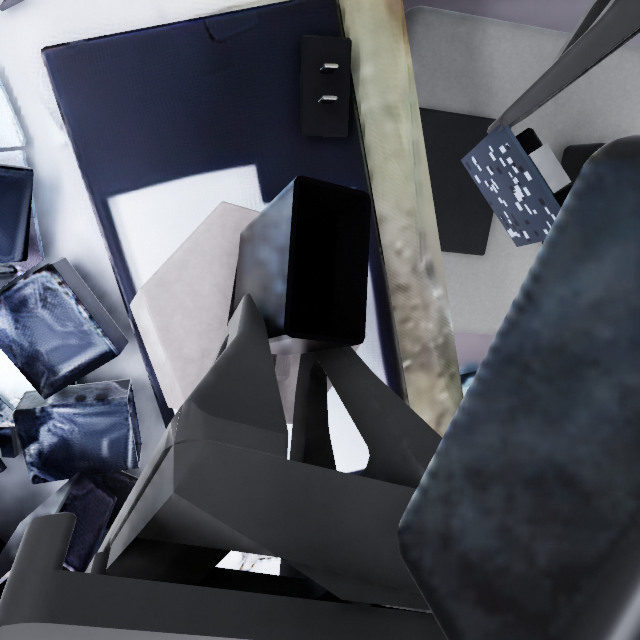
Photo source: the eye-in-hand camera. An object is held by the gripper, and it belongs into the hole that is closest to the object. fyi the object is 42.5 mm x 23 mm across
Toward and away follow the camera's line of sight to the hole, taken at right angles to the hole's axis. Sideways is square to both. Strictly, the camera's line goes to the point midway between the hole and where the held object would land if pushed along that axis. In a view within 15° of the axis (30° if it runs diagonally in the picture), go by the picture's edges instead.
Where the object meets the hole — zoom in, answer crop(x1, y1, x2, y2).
crop(90, 130, 410, 450)
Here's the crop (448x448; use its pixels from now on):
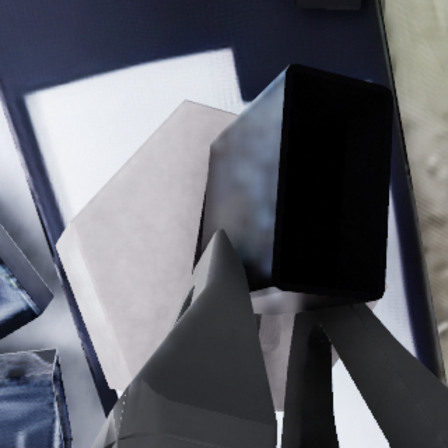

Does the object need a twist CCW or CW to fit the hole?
It needs a 4.1° twist CW.

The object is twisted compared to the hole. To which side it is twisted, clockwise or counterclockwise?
Counterclockwise

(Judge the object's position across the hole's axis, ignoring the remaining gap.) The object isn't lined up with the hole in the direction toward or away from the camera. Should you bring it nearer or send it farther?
Nearer

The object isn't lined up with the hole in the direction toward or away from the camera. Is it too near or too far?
Too far

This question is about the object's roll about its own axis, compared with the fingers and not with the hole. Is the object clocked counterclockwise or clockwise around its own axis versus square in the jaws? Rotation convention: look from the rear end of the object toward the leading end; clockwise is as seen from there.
counterclockwise

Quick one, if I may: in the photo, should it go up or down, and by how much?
Down, 6.5 mm
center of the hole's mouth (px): (244, 257)
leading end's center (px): (247, 228)
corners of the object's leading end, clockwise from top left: (209, 138), (295, 154), (284, 316), (195, 308)
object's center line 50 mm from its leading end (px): (333, 184)
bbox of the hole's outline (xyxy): [181, 161, 301, 353]
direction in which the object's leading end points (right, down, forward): [-0.42, 0.12, 0.90]
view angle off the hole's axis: 20.1°
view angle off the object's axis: 21.2°
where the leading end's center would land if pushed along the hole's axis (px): (245, 229)
